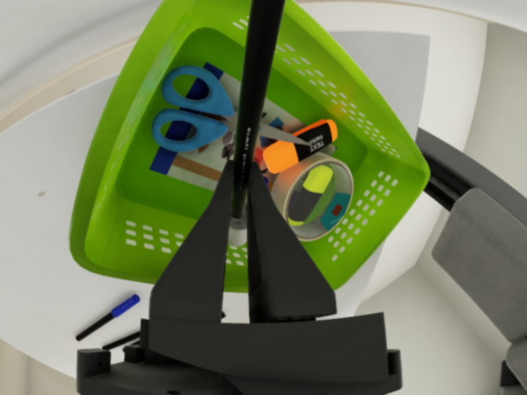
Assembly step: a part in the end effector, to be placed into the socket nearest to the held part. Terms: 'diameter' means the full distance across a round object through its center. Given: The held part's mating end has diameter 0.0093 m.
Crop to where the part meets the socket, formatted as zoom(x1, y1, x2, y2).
zoom(180, 160, 280, 260)
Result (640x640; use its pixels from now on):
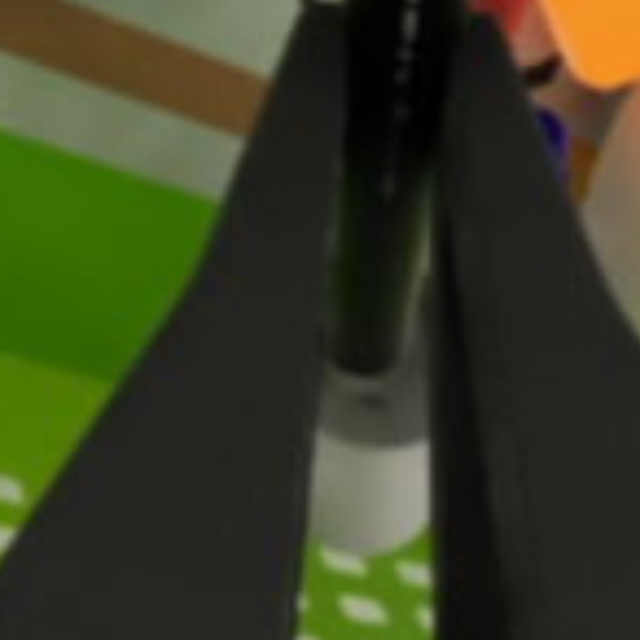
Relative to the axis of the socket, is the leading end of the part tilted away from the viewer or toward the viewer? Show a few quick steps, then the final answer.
Leading end at (363, 339)
50 mm back along its center line: (401, 38)
If it were straight, that would be at (400, 89)
The difference has a component of 51.9 px away from the viewer
At about 11.4 px/mm, that's 51.9 / 11.4 = 4.6 mm
Its rear end leans asin(4.6 / 50) = 5° that way, so its leading end points toward the viewer
Answer: toward
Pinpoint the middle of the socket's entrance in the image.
(380, 354)
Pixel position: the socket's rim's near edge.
(372, 405)
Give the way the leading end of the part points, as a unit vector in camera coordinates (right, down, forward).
[-0.15, 0.51, 0.85]
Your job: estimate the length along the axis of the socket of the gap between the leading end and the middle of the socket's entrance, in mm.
1.3 mm
